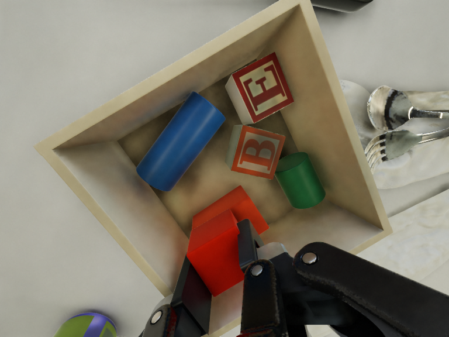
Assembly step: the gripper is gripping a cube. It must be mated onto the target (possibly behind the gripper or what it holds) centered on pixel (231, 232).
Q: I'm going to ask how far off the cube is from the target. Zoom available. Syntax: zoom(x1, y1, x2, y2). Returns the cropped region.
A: zoom(140, 140, 330, 330)
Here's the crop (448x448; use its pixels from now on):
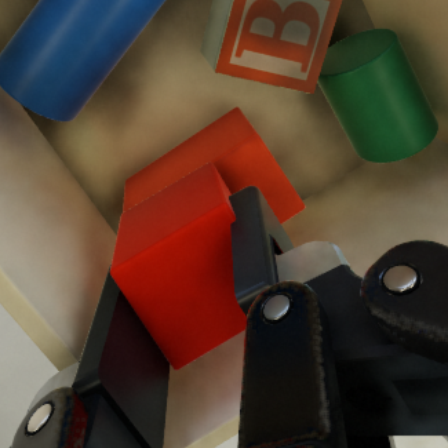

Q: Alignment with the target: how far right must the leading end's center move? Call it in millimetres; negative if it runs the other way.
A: 8

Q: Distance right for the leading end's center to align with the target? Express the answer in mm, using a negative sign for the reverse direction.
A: 8

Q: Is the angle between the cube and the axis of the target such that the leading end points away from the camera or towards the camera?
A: away

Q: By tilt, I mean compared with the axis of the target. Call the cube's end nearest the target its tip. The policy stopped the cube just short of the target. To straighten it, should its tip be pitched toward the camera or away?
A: Its tip should be pitched toward the camera.

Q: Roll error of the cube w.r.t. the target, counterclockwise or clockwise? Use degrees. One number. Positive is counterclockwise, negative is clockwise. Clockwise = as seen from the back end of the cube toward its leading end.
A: -4

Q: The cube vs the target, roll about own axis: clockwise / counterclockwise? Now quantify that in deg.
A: clockwise, 4°

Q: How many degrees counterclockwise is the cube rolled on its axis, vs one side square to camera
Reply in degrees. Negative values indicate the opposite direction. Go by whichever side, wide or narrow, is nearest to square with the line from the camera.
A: 22

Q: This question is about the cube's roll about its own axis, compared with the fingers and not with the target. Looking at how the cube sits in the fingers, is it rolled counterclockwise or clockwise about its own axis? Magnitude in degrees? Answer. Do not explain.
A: clockwise, 1°

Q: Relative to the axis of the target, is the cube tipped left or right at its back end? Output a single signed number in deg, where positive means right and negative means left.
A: -1

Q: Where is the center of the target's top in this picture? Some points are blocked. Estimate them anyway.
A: (216, 217)

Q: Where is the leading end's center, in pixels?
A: (191, 227)

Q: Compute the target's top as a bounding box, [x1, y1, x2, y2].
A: [120, 134, 308, 295]

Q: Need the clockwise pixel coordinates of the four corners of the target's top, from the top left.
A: (120, 226), (259, 134), (308, 209), (177, 295)

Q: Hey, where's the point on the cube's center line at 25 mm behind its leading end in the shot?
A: (198, 279)

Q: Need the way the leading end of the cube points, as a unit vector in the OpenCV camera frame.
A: [-0.09, -0.12, 0.99]

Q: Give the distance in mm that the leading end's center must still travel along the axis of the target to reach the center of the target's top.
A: 2 mm

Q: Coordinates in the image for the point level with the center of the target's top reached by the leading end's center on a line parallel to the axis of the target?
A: (190, 224)

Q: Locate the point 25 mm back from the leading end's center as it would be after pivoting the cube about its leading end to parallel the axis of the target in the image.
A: (203, 288)

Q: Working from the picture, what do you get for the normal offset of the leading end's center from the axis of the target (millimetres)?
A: 8 mm
